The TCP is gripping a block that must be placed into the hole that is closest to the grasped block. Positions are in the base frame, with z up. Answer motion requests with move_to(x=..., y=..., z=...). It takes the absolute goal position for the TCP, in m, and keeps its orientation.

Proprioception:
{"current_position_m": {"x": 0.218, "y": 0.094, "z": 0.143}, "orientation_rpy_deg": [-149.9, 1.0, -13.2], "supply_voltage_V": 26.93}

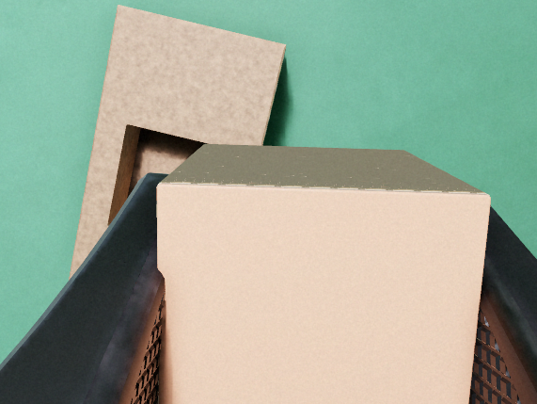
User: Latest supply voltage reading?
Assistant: 26.93 V
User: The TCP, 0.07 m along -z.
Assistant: move_to(x=0.218, y=0.094, z=0.073)
